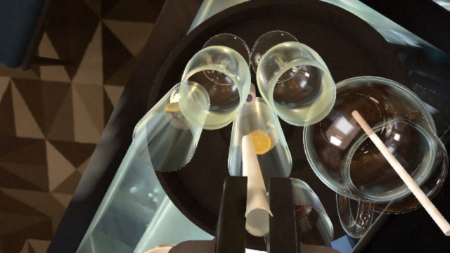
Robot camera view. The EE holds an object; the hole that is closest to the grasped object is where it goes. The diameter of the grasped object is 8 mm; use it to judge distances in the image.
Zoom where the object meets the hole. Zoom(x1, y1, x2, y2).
zoom(220, 80, 320, 180)
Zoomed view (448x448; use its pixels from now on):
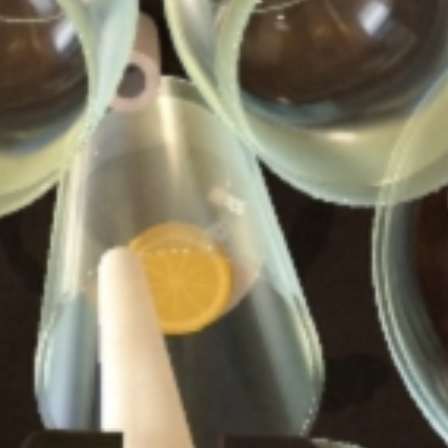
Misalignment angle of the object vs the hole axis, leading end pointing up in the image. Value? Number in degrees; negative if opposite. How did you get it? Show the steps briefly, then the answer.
Leading end at (121, 269)
50 mm back along its center line: (126, 304)
If it were straight, that would be at (118, 380)
The difference has a component of 72.3 px up in the image
At about 6.25 px/mm, that's 72.3 / 6.25 = 11.6 mm
Its back end leans asin(11.6 / 50) = 13° that way, so its leading end points down in the image
So: -13
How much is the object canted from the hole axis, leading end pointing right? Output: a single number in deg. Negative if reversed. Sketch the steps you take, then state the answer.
Leading end at (121, 269)
50 mm back along its center line: (126, 304)
If it were straight, that would be at (118, 380)
The difference has a component of 6.4 px right
At about 6.73 px/mm, that's 6.4 / 6.73 = 1.0 mm
Its back end leans asin(1.0 / 50) = 1° that way, so its leading end points left
So: -1
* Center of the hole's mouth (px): (128, 81)
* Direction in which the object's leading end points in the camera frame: [0.04, -0.07, 1.00]
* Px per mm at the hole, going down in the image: 3.7
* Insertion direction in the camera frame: [0.06, -0.30, 0.95]
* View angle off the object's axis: 6°
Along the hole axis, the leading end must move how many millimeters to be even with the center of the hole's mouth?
Can't tell exactly when looking along the axis: probably 121 to 166 mm. A side view would help.
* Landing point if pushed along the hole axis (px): (125, 79)
